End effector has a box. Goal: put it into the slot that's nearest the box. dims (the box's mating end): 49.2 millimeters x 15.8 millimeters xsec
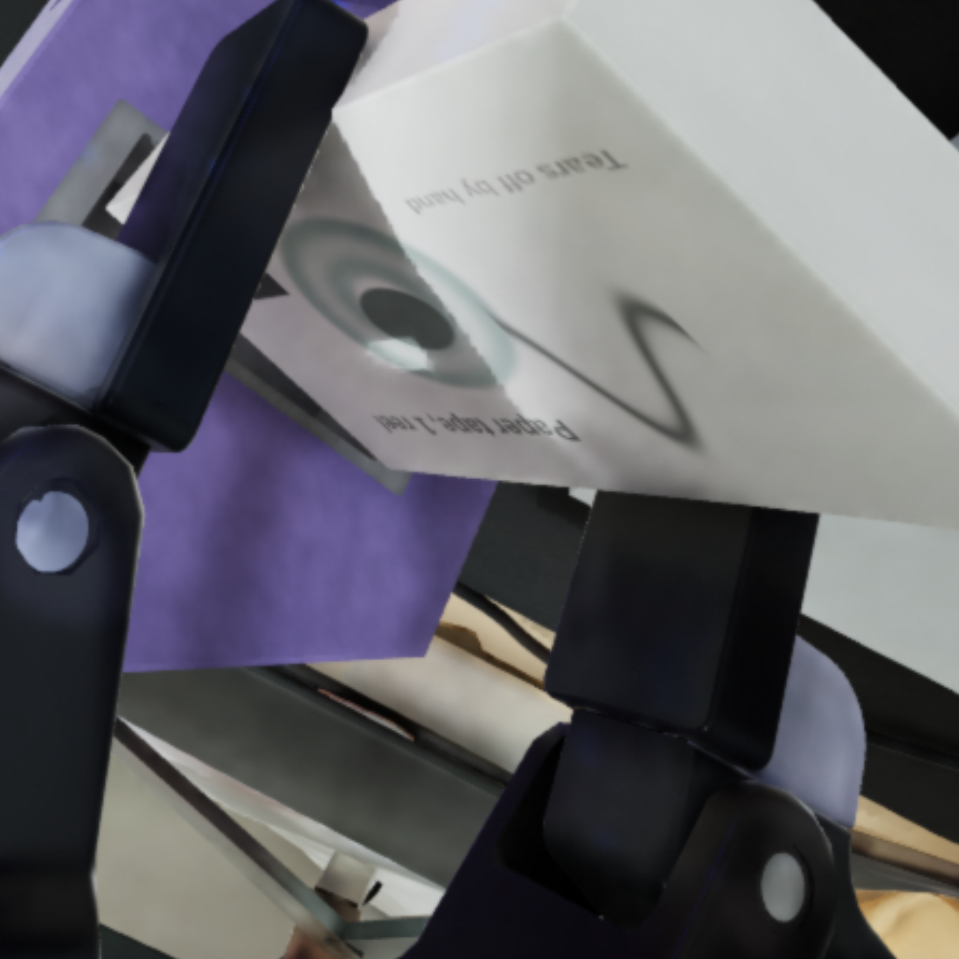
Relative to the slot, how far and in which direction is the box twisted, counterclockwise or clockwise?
It's twisted 6° clockwise.

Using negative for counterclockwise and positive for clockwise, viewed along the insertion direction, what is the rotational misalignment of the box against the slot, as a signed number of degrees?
+6°

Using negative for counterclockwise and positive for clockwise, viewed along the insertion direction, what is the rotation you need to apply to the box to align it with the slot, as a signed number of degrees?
-6°

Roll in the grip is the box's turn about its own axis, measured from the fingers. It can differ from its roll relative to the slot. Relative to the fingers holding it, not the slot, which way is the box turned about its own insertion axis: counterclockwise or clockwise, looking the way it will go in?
Clockwise

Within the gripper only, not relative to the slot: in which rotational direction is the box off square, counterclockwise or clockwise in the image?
Clockwise
